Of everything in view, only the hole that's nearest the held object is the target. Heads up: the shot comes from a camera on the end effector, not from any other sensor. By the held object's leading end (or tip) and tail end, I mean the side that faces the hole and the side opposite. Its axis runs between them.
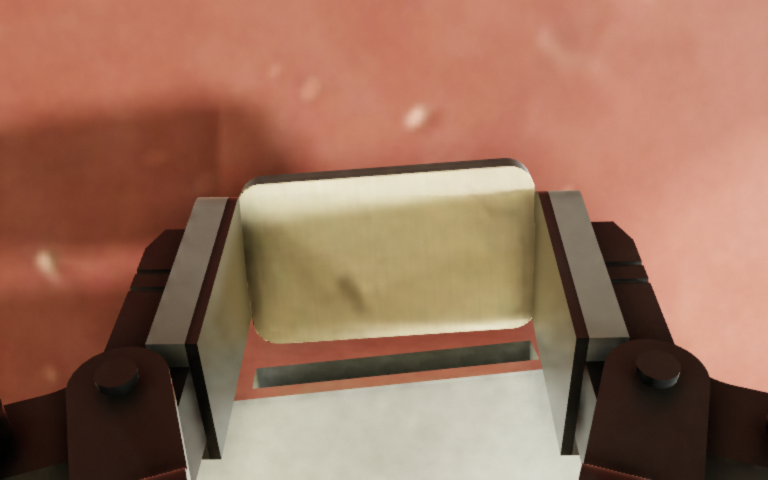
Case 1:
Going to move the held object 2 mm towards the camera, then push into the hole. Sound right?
No. That move goes the wrong way. Turn the held object 4° counterclockwise, as seen from its tail end. Shift the held object 2 mm away from the camera. Then guide it straight in.
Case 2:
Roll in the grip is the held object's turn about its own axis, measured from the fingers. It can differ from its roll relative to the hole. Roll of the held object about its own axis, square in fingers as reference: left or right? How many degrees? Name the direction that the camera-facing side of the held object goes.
0°
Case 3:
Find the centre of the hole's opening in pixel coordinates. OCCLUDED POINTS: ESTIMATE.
x=395, y=364
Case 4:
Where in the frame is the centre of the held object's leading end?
x=395, y=330
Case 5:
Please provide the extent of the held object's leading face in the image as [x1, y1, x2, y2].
[262, 314, 531, 345]
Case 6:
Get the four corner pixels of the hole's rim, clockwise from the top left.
x=255, y=368, x=530, y=340, x=539, y=359, x=252, y=388
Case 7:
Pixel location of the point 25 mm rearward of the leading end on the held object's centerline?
x=384, y=192
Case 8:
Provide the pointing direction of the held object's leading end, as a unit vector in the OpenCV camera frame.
[0.08, 0.93, 0.37]
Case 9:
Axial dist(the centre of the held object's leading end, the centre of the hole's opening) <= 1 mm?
No
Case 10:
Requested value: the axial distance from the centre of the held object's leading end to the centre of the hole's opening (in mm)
8 mm
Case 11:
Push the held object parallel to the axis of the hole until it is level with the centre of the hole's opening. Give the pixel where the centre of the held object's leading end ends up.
x=399, y=368
